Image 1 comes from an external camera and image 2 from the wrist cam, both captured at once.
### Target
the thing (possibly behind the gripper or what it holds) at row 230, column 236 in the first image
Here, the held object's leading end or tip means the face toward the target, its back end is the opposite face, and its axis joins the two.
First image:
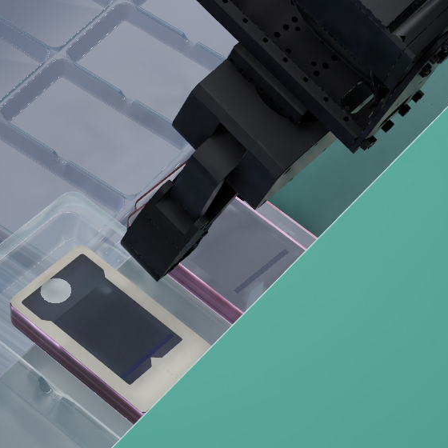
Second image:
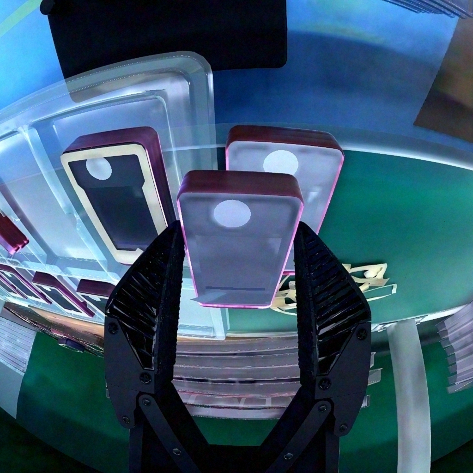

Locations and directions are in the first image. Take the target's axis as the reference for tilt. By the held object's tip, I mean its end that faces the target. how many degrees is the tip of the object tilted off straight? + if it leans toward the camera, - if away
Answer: +2.1°
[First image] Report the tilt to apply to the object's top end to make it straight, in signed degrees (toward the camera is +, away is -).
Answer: +2.1°
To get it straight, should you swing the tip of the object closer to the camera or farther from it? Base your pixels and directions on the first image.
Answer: farther
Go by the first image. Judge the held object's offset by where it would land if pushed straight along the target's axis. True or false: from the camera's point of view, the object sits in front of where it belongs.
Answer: True
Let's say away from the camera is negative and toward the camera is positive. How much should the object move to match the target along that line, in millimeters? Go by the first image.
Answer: -26.9 mm
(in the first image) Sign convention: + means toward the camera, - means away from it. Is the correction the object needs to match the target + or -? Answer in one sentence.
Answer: The correction is -.
